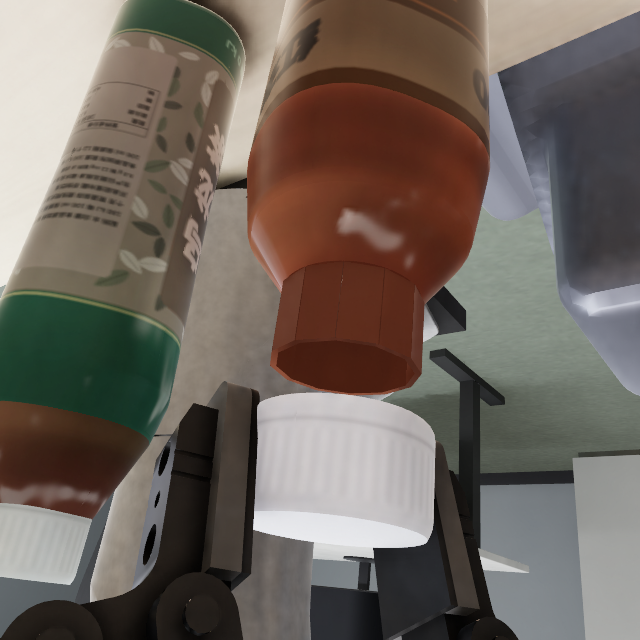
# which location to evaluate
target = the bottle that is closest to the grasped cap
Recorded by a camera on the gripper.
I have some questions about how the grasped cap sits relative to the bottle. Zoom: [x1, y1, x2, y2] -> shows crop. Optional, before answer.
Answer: [210, 260, 510, 560]
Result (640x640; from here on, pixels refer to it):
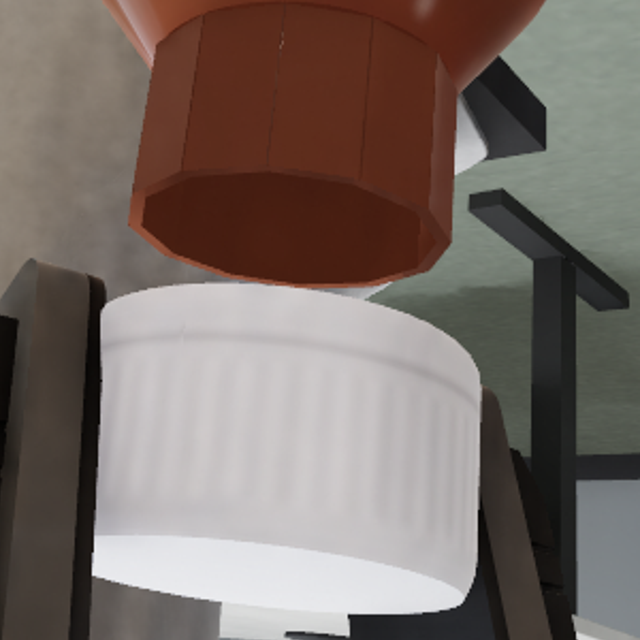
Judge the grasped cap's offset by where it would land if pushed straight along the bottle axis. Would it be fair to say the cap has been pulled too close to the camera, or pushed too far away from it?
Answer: pulled
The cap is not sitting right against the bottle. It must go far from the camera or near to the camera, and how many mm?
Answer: Far from the camera, by 2 mm.
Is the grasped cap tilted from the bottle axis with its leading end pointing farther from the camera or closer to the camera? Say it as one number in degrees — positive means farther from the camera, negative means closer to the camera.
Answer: 1.6
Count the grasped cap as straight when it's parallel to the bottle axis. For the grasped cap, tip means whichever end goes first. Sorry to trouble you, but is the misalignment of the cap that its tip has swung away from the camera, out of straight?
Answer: Yes
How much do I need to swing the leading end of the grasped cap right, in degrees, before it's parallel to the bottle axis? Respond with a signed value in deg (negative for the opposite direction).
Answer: 0.2
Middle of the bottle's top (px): (285, 233)
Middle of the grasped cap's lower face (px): (276, 352)
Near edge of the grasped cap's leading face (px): (284, 281)
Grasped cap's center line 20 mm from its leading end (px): (255, 569)
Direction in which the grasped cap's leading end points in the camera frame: [0.11, -0.88, 0.46]
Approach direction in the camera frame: [0.11, -0.89, 0.44]
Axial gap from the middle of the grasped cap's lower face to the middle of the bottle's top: 13 mm
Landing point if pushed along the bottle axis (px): (289, 228)
